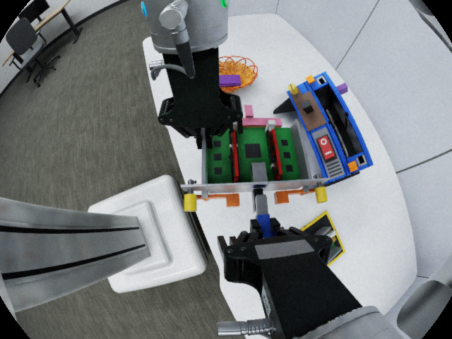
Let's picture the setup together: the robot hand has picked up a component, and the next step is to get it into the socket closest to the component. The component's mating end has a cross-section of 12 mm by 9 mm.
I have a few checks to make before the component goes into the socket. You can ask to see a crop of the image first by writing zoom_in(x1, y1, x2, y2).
zoom_in(220, 150, 320, 250)
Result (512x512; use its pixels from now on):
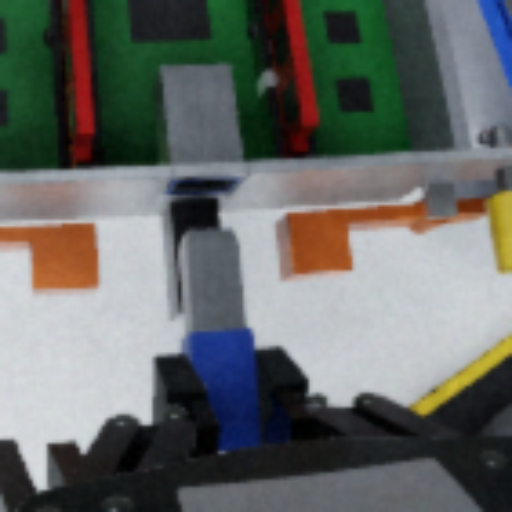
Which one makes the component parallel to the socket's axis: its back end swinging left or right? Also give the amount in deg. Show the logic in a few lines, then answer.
Leading end at (207, 232)
30 mm back along its center line: (217, 365)
If it were straight, that would be at (217, 365)
The difference has a component of 0.6 px right
At about 4.59 px/mm, that's 0.6 / 4.59 = 0.1 mm
Its back end leans asin(0.1 / 30) = 0° that way
Final answer: 0 degrees
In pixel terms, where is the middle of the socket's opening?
(203, 186)
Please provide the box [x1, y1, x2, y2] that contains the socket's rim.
[171, 179, 235, 193]
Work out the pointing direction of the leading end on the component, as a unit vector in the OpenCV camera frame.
[-0.04, -0.93, 0.37]
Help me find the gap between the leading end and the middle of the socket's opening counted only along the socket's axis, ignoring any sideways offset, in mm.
11.7 mm
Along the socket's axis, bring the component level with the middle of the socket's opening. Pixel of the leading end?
(202, 182)
